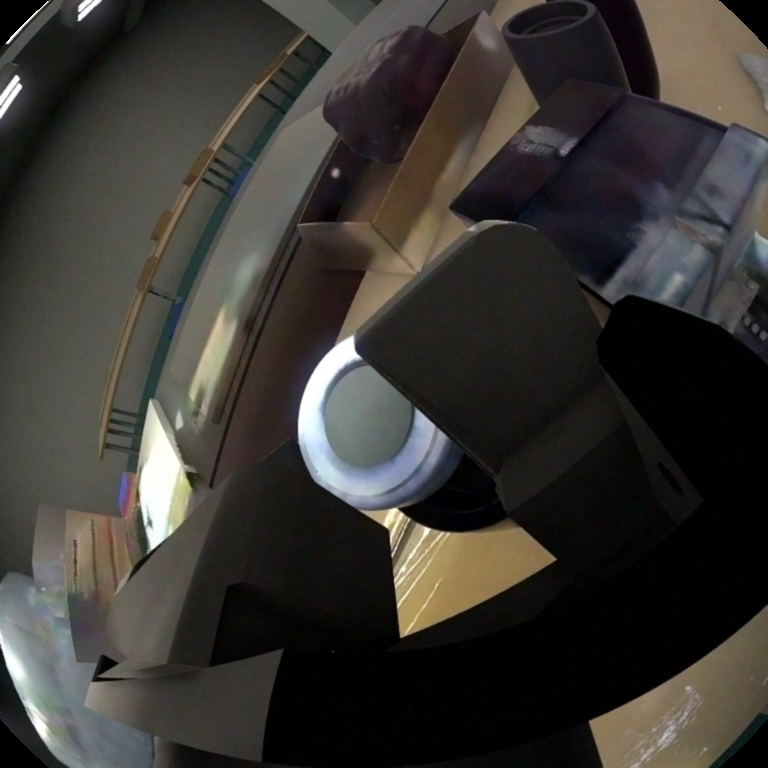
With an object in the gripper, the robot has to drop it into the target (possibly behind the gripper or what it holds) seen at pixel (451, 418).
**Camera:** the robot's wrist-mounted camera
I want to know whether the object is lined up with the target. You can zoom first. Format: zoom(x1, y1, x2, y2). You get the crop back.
zoom(270, 210, 650, 590)
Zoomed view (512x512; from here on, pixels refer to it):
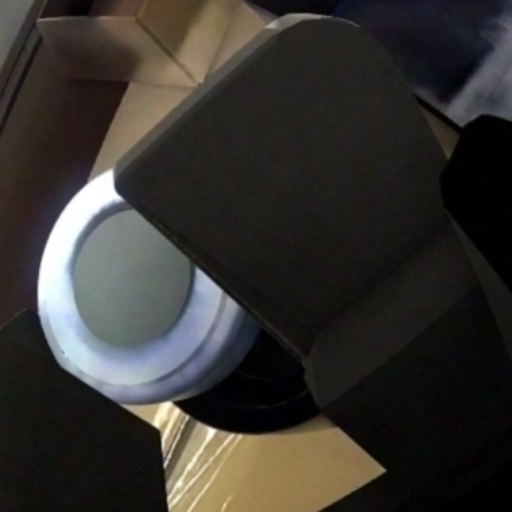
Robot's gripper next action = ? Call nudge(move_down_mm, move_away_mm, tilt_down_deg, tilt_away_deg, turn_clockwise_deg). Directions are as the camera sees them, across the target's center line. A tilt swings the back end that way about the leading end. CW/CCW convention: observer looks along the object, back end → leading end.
nudge(-7.4, -20.8, 1, 10, 0)
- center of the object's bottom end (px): (157, 285)
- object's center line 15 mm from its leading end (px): (125, 276)
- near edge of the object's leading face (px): (263, 319)
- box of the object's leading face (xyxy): [69, 175, 269, 401]
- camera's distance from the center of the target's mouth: 11.5 cm
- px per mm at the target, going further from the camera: 3.5
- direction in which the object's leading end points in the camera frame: [0.51, 0.23, 0.83]
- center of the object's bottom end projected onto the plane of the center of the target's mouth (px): (171, 289)
